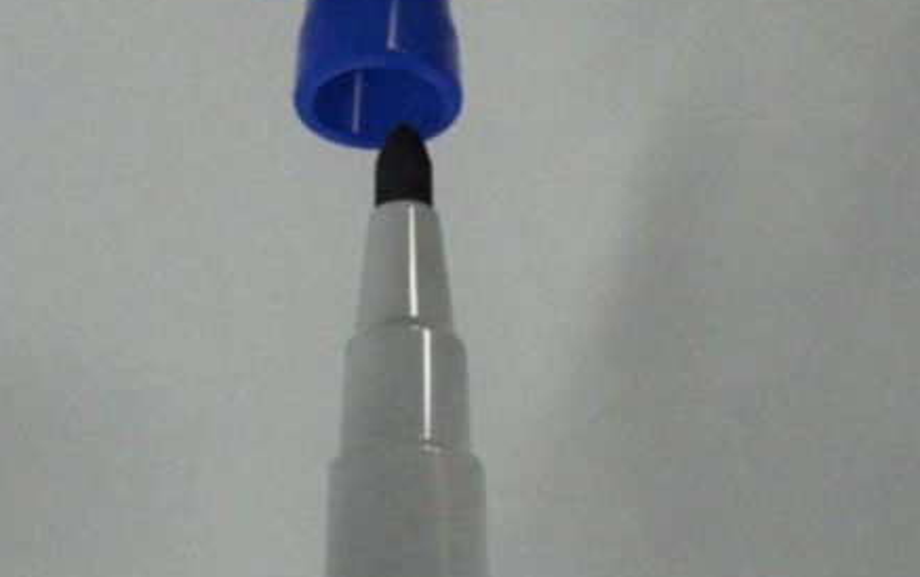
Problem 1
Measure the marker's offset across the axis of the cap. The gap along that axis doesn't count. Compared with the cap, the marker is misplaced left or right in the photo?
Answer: Right
